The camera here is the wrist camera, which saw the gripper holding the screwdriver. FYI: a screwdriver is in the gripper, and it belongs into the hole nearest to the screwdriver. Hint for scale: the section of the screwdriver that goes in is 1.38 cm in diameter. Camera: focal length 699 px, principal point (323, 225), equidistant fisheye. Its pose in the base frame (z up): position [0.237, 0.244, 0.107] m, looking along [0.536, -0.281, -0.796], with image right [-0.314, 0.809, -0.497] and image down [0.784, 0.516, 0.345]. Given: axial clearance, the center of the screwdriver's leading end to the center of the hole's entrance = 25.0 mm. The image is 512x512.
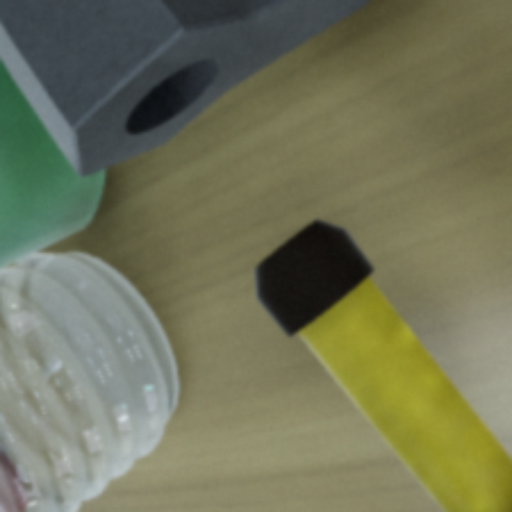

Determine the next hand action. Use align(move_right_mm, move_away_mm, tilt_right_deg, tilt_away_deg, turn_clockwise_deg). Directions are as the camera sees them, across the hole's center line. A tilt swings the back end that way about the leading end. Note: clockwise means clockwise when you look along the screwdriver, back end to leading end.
align(-0.1, 4.0, -1, 0, 0)
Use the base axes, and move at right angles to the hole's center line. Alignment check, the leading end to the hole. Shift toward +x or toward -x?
+x
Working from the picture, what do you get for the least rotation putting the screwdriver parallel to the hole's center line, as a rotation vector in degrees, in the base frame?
[0, 0, 0]
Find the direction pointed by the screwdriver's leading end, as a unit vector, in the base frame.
[-0.40, -0.92, 0.01]
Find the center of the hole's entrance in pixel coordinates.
(173, 97)
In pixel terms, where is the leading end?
(285, 244)
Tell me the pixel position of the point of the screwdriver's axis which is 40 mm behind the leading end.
(478, 486)
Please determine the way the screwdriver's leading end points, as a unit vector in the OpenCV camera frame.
[-0.62, -0.78, 0.03]
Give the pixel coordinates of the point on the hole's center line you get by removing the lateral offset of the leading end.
(286, 246)
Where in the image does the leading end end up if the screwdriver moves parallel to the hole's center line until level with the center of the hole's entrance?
(167, 89)
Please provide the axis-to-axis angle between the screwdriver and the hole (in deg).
0.6°
